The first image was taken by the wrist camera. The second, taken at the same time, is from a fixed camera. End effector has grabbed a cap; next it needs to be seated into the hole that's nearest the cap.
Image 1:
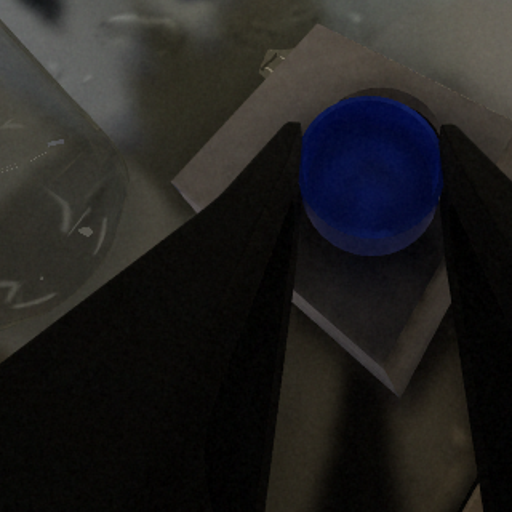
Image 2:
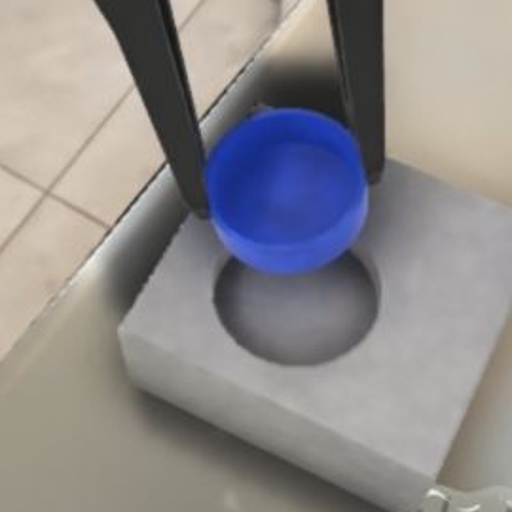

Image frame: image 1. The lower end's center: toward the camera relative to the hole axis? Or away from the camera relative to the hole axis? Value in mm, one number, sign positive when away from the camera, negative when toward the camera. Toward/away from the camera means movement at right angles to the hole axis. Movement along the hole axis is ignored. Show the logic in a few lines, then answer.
Image 1: lower end at (369, 184), hole at (376, 144)
Image 2: lower end at (290, 207), hole at (296, 287)
Let g be the gap along the axis, d the offset away from image 1's camera, and s the offset to the right in image 1
s ≈ -3.9 mm
In image 1 it looks -7.4 mm out along the axis: 0.48 g + 0.87 d + 0.03 s = -7.4
In image 2 it looks 14.9 mm out along the axis: 0.44 g - 0.78 d - 0.45 s = 14.9
Solving: g = 7.6 mm, d = -12.6 mm
=> -12.6
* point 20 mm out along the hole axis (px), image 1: (364, 98)
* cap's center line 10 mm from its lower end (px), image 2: (284, 180)
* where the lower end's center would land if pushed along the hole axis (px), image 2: (288, 226)
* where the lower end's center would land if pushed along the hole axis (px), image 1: (374, 199)
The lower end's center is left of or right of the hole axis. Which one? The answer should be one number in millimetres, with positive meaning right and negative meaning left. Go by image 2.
-2.7
